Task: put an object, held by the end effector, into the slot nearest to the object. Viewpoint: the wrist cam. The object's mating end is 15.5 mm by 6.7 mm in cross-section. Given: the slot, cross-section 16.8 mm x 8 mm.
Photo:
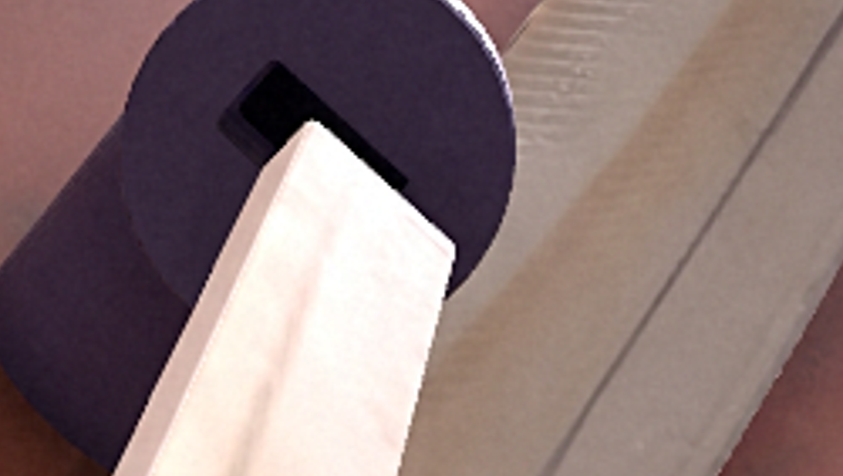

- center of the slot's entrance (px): [313, 156]
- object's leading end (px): [358, 208]
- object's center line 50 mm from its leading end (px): [268, 453]
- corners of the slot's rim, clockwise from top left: [274, 54], [417, 187], [352, 255], [210, 124]
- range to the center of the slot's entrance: 23.1 cm
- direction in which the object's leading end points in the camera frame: [0.29, -0.40, 0.87]
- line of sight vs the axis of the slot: 6°
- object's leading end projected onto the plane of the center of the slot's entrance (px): [372, 183]
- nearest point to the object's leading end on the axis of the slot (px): [293, 178]

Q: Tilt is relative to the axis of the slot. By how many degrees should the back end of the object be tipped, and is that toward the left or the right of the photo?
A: 3°, toward the right.

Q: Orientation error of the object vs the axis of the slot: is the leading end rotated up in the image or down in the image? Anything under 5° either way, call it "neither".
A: up

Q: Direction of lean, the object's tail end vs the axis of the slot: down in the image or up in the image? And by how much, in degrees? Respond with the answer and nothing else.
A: down, 12°

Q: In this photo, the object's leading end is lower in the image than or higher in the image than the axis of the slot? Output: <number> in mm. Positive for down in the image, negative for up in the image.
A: 2
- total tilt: 12°
